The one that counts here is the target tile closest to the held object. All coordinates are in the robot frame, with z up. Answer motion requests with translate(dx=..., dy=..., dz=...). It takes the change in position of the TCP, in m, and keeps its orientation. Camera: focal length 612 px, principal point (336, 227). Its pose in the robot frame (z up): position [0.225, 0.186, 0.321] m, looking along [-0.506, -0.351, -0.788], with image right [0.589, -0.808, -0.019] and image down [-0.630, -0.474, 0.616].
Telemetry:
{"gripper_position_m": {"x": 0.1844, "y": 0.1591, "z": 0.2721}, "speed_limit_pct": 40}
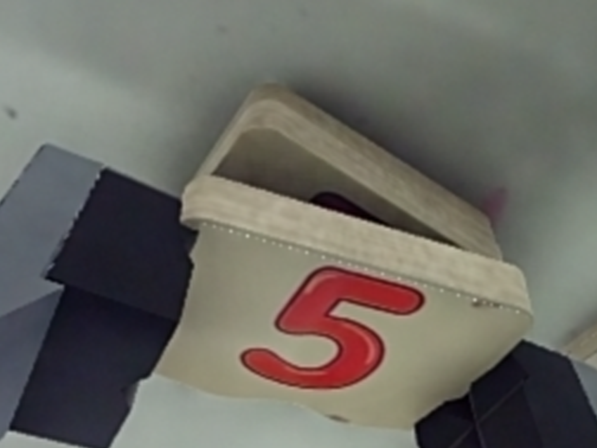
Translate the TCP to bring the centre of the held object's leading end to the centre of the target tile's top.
translate(dx=-0.0003, dy=0.0004, dz=-0.0030)
